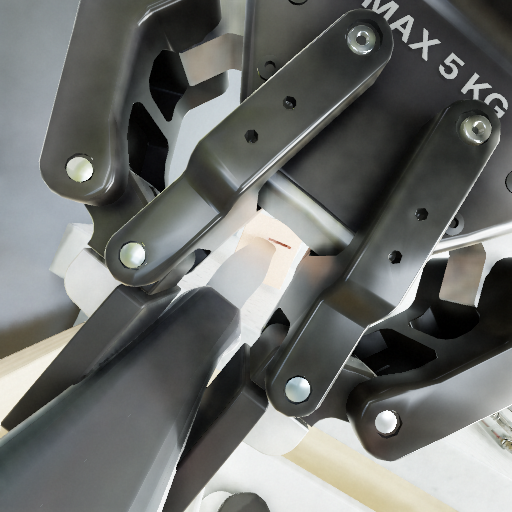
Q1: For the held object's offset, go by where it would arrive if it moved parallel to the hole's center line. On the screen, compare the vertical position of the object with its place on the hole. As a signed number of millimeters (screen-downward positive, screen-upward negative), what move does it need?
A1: +3.2 mm
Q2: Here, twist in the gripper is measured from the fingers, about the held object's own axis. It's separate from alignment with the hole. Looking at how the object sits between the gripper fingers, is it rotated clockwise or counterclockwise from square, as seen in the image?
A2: Counterclockwise
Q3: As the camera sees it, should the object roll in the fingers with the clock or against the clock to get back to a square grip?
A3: with the clock
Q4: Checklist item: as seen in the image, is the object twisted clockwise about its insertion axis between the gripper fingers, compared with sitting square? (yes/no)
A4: No
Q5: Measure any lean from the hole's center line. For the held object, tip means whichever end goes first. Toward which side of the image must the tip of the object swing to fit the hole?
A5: Left
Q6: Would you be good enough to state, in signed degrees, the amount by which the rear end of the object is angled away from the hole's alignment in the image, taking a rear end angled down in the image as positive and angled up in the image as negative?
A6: +6°
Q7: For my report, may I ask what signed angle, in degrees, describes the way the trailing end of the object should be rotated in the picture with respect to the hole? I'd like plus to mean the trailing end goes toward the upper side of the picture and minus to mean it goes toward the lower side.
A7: +6°
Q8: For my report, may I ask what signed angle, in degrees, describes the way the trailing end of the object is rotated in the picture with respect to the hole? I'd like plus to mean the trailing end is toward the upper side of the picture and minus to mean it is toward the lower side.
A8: -6°
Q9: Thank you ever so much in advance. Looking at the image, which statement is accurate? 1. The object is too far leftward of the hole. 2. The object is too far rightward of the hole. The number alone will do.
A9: 1
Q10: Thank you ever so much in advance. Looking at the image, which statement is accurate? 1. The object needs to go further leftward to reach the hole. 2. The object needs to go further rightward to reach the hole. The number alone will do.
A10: 2
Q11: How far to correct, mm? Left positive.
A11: -15.3 mm
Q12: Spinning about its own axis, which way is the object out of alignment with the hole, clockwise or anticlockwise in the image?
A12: It's out clockwise.
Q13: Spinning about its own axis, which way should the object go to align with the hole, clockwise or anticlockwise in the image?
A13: It should go anticlockwise.
